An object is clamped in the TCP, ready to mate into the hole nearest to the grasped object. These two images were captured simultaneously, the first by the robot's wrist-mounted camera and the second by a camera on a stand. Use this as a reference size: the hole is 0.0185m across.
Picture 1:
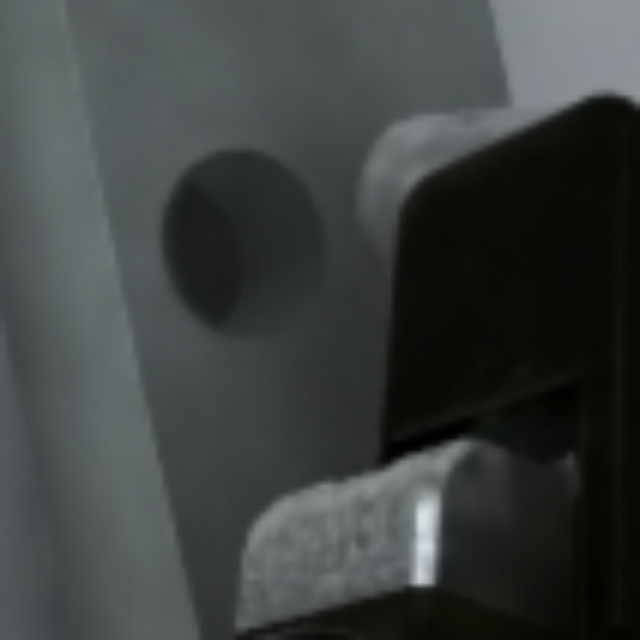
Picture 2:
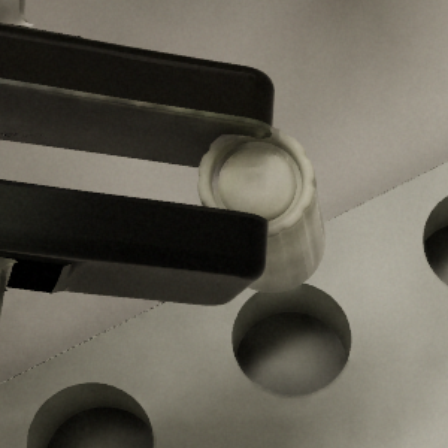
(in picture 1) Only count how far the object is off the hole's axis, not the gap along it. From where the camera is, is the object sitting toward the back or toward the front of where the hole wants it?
front
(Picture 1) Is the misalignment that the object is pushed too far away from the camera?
No
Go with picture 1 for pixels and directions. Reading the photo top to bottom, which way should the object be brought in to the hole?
Toward the top
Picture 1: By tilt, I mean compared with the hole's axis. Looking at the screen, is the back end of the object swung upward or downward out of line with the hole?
downward
